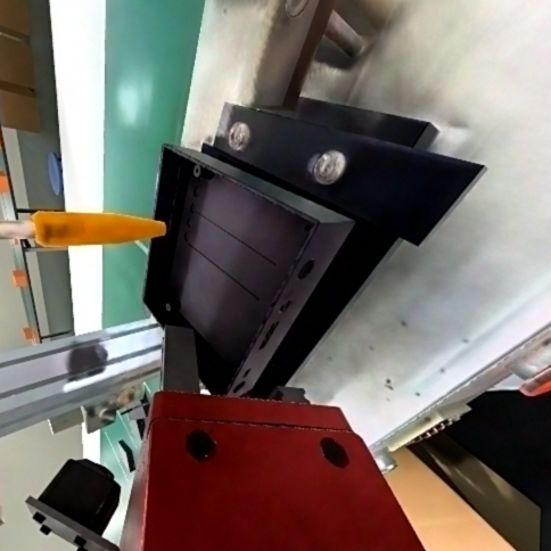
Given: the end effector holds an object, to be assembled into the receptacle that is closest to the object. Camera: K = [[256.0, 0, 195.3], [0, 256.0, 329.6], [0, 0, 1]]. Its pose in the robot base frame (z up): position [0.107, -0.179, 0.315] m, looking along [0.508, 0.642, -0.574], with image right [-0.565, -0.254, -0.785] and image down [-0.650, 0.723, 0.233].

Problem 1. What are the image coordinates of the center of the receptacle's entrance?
(243,268)

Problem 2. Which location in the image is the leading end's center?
(224,273)

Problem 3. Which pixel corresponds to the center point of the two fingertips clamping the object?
(177,335)

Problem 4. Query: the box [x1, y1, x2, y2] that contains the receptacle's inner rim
[184, 154, 368, 375]

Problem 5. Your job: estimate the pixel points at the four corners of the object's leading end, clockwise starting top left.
(194,148), (357,221), (251,389), (165,296)

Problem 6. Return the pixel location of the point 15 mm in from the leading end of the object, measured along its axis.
(205,276)

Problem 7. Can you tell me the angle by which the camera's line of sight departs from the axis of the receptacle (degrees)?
42

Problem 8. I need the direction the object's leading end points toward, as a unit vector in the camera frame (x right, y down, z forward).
[0.78, -0.24, 0.58]

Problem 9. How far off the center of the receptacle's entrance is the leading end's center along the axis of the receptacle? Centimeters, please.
2.58 cm

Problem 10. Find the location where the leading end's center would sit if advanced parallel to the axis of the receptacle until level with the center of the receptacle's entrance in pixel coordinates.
(251,269)

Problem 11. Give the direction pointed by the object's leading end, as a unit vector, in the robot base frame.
[0.01, 0.00, -1.00]

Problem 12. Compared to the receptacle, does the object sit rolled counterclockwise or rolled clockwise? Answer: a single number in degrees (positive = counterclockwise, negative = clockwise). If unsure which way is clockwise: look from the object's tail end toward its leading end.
0

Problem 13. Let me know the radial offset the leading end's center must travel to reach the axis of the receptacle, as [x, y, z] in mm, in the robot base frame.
[5.9, 3.1, 0.0]

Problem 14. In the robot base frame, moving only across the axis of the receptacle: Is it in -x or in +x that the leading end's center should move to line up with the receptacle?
+x

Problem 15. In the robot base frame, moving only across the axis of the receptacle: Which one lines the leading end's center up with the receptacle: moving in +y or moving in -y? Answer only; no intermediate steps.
+y

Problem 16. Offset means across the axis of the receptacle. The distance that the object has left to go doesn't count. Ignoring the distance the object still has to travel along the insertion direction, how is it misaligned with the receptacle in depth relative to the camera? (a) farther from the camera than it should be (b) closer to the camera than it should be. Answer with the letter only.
b

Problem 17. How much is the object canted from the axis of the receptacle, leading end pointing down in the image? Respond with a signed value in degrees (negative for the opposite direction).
-1

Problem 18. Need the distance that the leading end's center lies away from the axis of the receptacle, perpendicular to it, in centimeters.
0.67

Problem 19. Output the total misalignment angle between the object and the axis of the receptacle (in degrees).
1
